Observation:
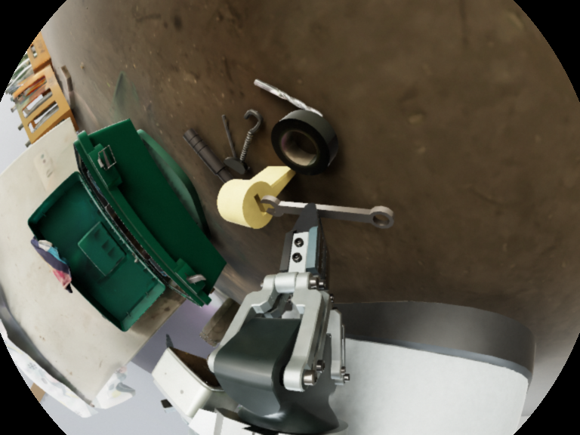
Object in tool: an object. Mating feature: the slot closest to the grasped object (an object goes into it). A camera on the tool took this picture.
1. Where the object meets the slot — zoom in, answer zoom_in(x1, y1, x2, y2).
zoom_in(220, 140, 360, 280)
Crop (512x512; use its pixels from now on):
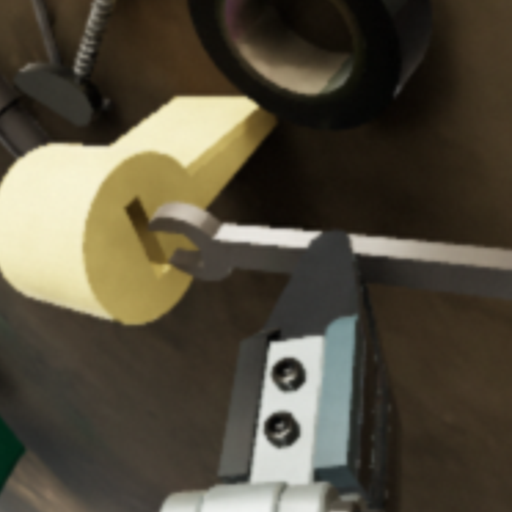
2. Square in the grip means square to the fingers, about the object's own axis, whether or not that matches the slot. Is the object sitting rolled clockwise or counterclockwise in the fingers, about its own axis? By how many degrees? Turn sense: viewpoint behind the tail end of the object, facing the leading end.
0 deg
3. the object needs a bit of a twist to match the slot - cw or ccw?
cw
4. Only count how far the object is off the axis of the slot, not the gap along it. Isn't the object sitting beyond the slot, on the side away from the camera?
No
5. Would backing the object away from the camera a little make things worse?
No
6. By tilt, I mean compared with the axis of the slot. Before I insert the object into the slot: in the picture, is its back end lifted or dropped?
Lifted
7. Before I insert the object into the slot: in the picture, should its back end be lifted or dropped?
Dropped
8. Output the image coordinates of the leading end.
(161, 239)
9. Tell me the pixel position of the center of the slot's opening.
(148, 238)
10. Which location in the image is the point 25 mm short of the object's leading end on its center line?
(246, 247)
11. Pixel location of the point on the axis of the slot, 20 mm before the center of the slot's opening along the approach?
(209, 248)
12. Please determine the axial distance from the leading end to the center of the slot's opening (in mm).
6.6
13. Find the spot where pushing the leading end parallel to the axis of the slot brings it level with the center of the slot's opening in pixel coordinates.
(142, 236)
